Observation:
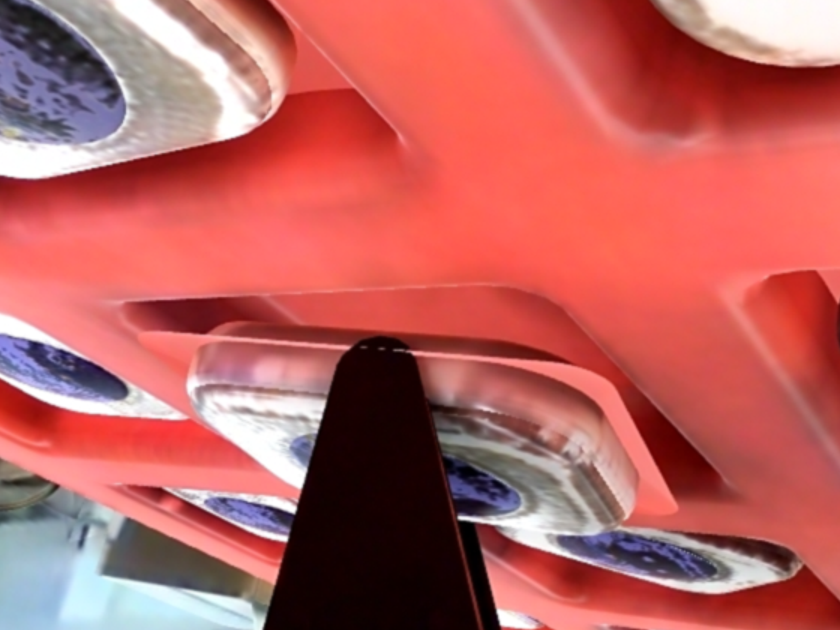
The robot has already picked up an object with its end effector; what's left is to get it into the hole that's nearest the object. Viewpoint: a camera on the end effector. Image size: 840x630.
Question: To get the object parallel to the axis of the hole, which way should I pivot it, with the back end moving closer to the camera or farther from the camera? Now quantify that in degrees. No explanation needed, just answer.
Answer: 1° farther
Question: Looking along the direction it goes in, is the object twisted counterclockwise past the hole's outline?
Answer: No.
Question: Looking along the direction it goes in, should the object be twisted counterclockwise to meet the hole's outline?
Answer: Yes.
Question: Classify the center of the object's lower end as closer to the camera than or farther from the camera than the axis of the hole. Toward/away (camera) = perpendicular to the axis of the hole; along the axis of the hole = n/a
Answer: Closer
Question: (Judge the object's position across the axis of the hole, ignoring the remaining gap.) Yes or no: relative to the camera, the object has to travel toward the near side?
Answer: No
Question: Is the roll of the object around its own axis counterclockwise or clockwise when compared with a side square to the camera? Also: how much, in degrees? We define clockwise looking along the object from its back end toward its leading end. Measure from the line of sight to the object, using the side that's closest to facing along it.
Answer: 24° counterclockwise
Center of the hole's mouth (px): (423, 404)
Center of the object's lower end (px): (423, 393)
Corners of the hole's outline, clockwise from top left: (87, 305), (537, 286), (746, 500), (358, 472)
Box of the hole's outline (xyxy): [87, 286, 746, 500]
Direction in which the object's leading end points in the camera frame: [0.25, -0.88, 0.40]
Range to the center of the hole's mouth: 14.0 cm
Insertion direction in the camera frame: [0.24, -0.89, 0.39]
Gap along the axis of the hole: 1 mm
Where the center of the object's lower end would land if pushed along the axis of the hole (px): (424, 386)
